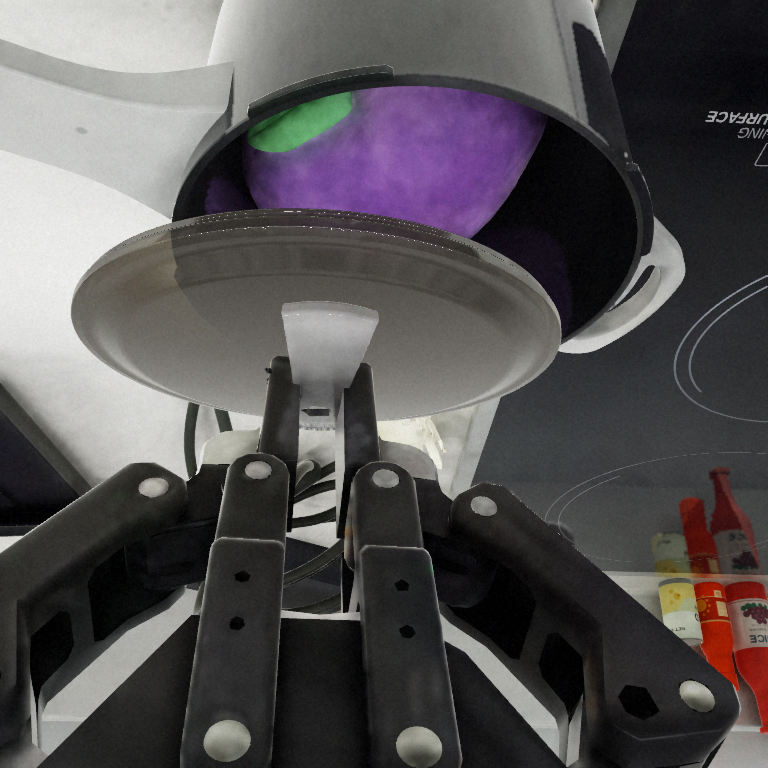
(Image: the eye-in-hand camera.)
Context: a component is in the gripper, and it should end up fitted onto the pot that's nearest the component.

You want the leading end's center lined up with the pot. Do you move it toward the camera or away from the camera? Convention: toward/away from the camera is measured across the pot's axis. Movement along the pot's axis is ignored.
Toward

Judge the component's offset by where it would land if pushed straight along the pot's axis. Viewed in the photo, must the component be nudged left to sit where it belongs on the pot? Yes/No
No

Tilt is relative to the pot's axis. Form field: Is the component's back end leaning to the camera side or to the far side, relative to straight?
The back end leans 10° to the far side.

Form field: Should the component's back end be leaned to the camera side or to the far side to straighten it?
The back end should be leaned 10° to the camera side.

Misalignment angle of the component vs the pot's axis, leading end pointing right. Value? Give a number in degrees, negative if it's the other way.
0

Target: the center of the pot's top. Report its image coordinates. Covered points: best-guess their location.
(406, 265)

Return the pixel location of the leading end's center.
(320, 330)

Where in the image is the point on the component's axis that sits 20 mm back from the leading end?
(316, 409)

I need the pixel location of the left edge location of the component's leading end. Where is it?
(88, 323)

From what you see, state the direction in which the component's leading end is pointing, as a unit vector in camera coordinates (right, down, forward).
[0.02, -0.94, 0.35]

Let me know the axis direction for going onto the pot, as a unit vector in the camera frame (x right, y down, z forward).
[0.01, -0.86, 0.51]

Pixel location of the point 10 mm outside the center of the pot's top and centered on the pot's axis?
(407, 298)

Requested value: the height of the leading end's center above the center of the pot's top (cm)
1.66 cm

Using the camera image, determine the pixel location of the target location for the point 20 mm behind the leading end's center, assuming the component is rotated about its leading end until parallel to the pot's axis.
(317, 402)

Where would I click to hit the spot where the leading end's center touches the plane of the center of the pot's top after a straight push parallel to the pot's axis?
(323, 275)

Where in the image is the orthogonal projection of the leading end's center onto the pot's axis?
(407, 320)
